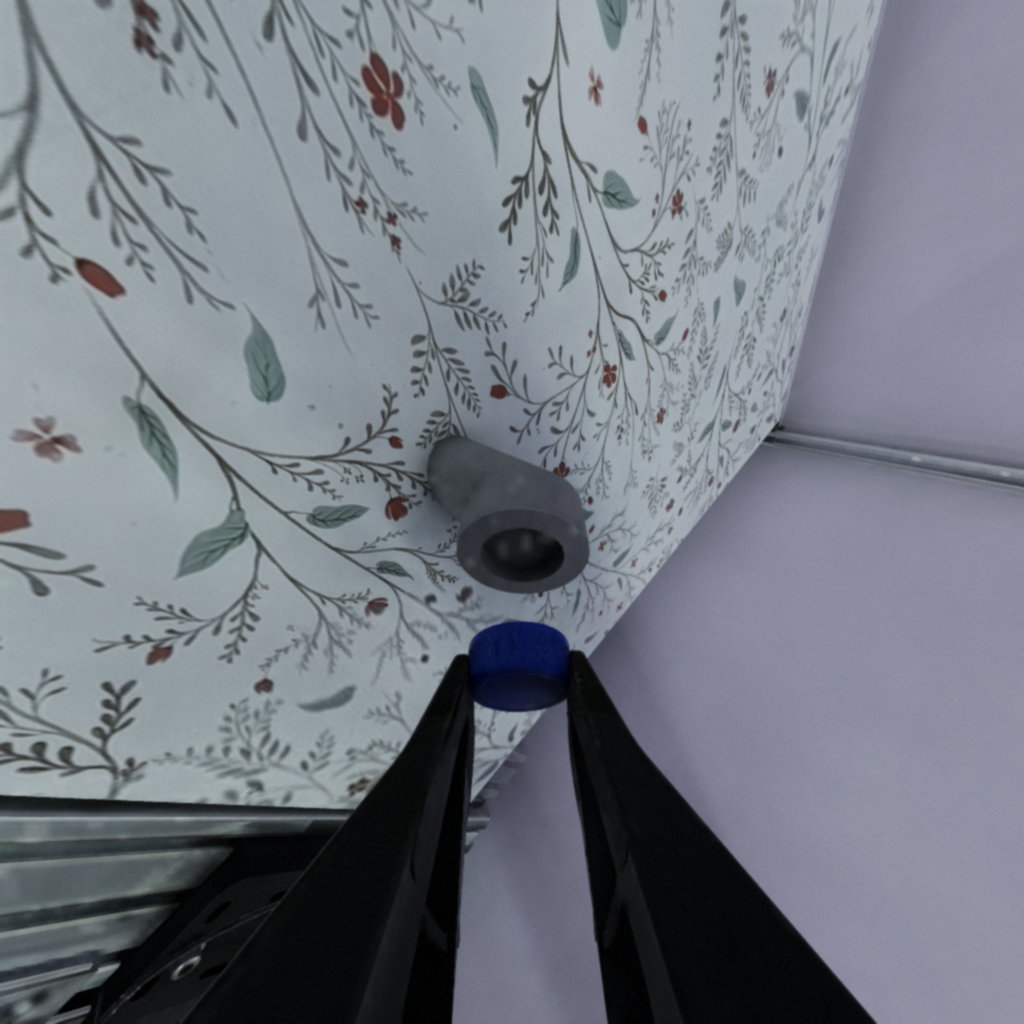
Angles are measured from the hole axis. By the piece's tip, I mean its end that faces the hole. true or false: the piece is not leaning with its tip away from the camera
false

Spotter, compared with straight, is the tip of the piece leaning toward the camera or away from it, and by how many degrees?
Away from the camera, 5°

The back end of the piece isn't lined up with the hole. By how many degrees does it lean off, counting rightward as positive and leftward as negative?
+4°

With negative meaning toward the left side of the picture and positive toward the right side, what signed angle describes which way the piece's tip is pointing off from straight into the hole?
-4°

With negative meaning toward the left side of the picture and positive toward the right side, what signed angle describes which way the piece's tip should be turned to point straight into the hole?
+4°
